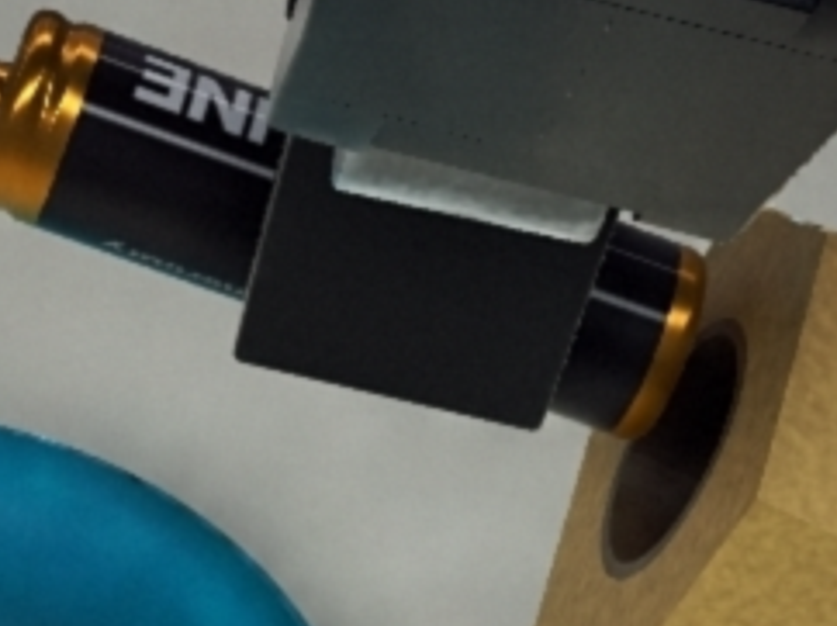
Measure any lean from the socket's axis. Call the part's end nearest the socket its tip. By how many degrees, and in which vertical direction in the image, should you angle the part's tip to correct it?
5° down

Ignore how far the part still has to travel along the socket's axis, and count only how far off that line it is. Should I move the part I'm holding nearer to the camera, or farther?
I should move it nearer.

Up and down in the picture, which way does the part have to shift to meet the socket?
Down

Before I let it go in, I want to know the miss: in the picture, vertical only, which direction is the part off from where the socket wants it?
Up

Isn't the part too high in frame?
Yes

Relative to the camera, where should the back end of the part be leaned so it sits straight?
Toward the camera

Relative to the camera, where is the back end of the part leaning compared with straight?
Away from the camera

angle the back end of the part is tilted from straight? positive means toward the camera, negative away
-6°
